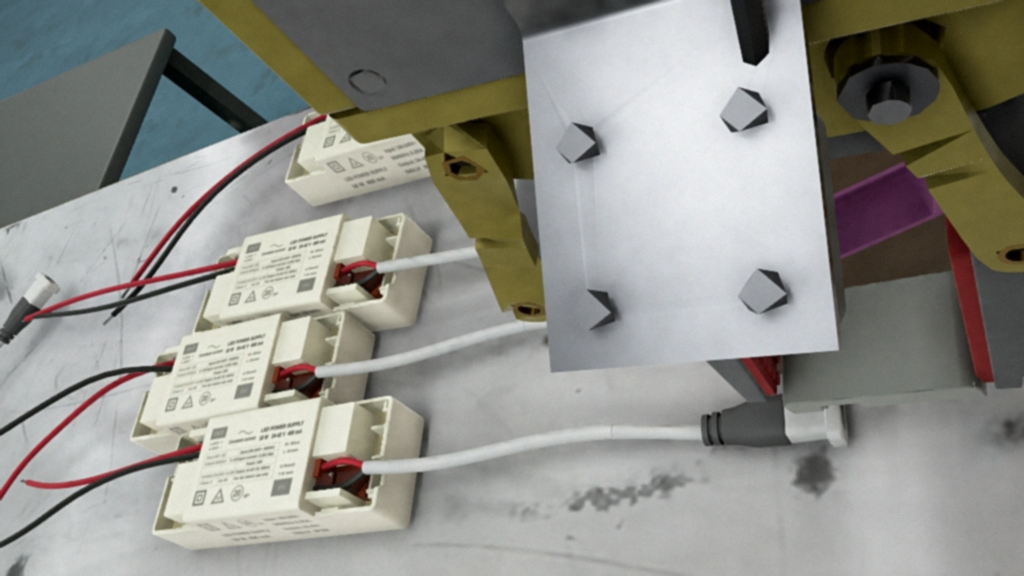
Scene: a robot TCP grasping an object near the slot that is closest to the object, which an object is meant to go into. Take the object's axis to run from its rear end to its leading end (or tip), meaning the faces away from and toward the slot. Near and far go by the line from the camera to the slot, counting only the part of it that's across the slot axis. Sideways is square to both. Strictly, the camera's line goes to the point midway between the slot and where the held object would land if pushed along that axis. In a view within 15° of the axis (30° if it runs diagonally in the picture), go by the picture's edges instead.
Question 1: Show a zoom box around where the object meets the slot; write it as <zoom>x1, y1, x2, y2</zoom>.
<zoom>564, 0, 1024, 460</zoom>
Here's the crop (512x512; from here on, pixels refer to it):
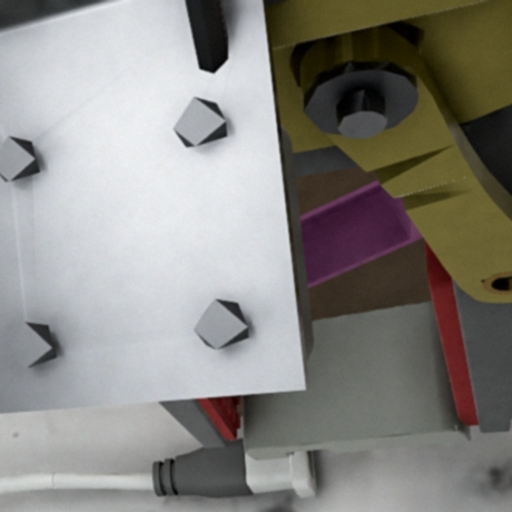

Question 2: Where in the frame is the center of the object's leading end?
[348, 330]

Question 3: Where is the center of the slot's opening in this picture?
[308, 252]

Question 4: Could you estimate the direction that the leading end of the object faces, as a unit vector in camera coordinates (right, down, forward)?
[0.07, -0.93, 0.36]

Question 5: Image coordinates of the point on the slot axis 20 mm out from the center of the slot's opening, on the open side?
[344, 324]

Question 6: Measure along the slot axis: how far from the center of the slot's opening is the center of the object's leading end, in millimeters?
22.0 mm

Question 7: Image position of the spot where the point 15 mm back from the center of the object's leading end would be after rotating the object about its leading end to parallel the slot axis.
[379, 391]

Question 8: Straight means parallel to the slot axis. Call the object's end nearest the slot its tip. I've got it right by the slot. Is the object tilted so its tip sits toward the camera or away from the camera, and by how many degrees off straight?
Tip toward the camera, 10°

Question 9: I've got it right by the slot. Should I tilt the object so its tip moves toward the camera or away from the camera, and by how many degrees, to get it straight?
Tip away from the camera, 10°

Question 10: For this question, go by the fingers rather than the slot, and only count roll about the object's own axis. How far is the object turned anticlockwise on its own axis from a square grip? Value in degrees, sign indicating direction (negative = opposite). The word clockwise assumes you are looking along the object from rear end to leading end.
+9

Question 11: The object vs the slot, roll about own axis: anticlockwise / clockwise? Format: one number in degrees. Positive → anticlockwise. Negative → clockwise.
+8

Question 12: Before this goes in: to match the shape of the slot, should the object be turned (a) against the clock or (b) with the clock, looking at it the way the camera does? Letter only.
b

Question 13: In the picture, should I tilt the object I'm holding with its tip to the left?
Yes
